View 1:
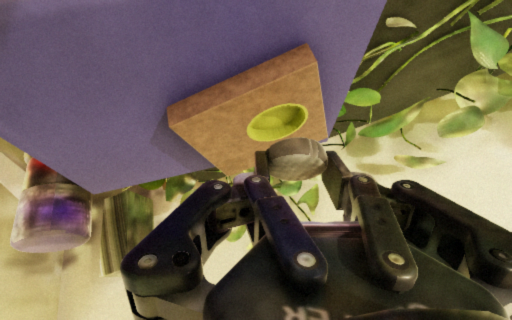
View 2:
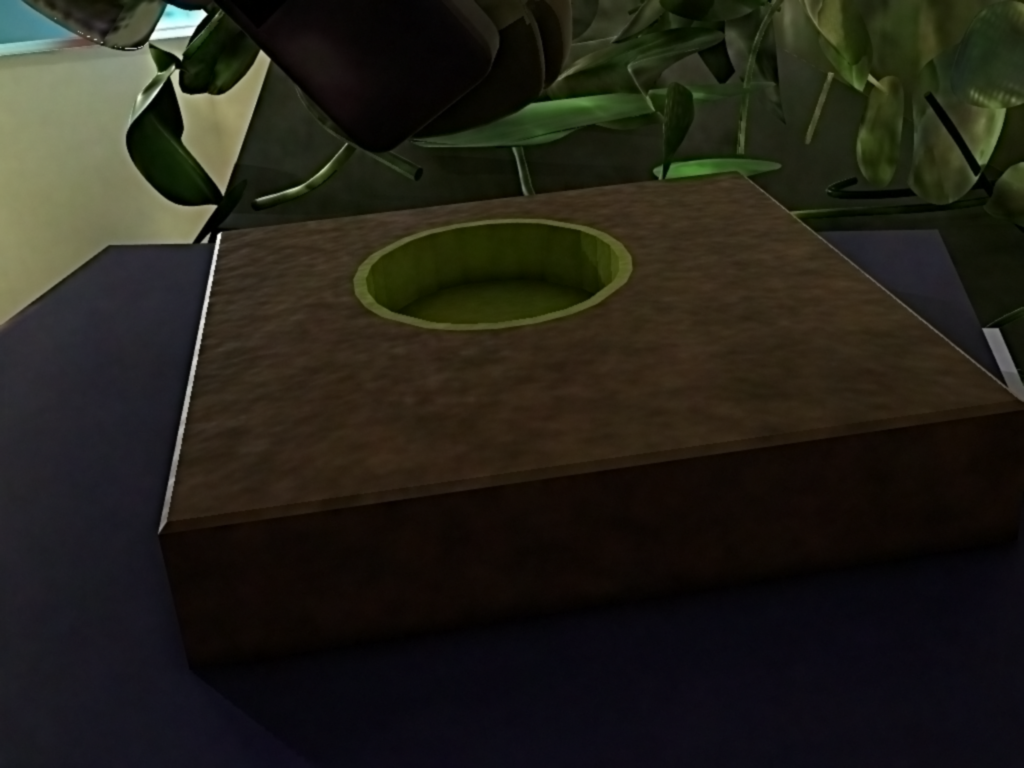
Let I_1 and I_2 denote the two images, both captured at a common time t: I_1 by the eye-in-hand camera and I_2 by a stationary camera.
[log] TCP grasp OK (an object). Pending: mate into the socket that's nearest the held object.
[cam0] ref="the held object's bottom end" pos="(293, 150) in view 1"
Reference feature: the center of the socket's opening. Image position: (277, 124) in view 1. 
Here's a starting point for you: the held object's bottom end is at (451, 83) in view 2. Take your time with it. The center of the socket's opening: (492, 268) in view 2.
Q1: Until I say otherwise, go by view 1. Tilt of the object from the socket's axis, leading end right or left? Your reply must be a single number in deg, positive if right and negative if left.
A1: 12.3

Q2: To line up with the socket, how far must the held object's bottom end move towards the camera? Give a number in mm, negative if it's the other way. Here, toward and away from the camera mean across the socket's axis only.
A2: -3.2

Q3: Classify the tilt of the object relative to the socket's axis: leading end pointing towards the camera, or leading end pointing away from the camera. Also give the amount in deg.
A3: away, 7.7°

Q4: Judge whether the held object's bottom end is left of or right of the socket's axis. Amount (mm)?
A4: right, 3.7 mm

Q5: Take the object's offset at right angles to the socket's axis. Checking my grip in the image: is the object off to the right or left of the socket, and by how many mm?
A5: Right, 3.7 mm

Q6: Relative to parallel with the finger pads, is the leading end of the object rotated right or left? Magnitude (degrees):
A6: right, 0.2°
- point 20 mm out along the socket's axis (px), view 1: (286, 146)
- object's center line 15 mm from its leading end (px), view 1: (295, 170)
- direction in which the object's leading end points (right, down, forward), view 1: [-0.01, -0.84, 0.54]
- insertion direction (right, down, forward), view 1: [-0.25, -0.84, 0.47]
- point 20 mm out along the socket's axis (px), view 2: (480, 133)
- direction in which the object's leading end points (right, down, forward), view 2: [0.17, 0.77, 0.62]
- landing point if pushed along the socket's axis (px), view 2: (468, 262)
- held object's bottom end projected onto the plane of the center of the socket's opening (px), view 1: (281, 119)

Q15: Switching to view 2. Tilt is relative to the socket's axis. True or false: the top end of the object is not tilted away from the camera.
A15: True
